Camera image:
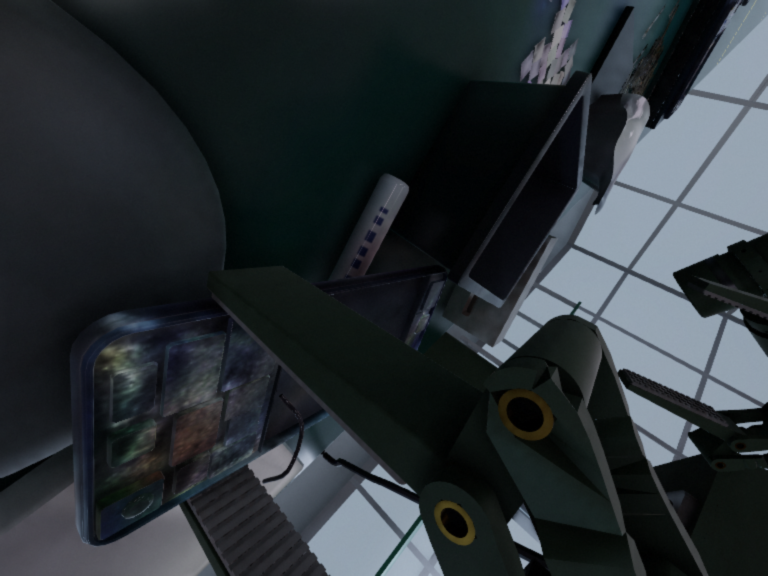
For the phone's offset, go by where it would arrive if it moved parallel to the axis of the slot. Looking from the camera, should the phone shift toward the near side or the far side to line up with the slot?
Far side

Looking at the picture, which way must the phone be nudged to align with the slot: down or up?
Up

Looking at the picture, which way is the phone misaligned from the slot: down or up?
Down

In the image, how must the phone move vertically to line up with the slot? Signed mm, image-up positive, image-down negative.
+14.8 mm
